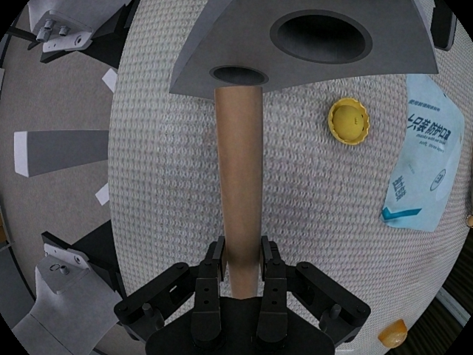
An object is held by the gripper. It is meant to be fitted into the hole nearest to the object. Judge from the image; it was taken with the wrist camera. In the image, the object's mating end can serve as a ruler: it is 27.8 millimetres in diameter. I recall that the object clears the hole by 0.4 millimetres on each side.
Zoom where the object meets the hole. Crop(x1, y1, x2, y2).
crop(130, 40, 360, 270)
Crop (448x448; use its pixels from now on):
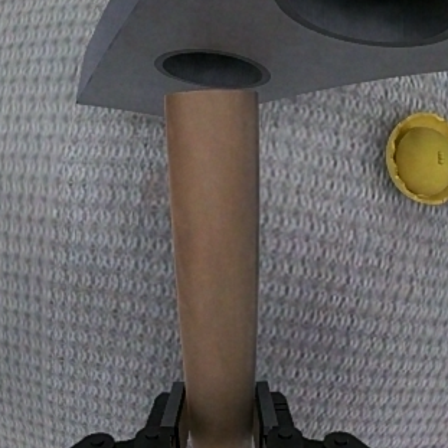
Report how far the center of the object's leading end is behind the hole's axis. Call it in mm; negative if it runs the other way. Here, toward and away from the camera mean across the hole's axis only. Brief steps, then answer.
Leading end at (211, 93), hole at (212, 71)
Gap along the axis ≈ 5.4 mm
Pushed straight in, it lands at (213, 76)
Its miss has a component of 5.0 px away from the viewer
Scale that way ≈ 1.06 px/mm
Offset = 5.0 / 1.06 = 4.7 mm
Answer: 4.7
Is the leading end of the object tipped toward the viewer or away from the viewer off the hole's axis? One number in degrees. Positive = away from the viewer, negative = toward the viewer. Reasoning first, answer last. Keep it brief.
If it were straight, the object would be seen about 74° from end-on
It's seen about 86° from end-on
Its back end leans 86 - 74 = 12° away from the viewer, so its leading end points toward the viewer
Answer: -12
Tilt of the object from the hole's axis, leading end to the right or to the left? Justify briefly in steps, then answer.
Leading end at (211, 93)
50 mm back along its center line: (216, 250)
If it were straight, that would be at (190, 258)
The difference has a component of 26.3 px to the right
At about 3.2 px/mm, that's 26.3 / 3.2 = 8.2 mm
Its back end leans asin(8.2 / 50) = 9° that way, so its leading end points to the left
Answer: left
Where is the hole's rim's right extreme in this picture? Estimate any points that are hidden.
(262, 78)
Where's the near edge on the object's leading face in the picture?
(213, 89)
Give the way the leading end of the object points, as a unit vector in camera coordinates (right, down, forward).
[-0.04, -0.92, -0.40]
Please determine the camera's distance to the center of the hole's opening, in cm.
10.9 cm
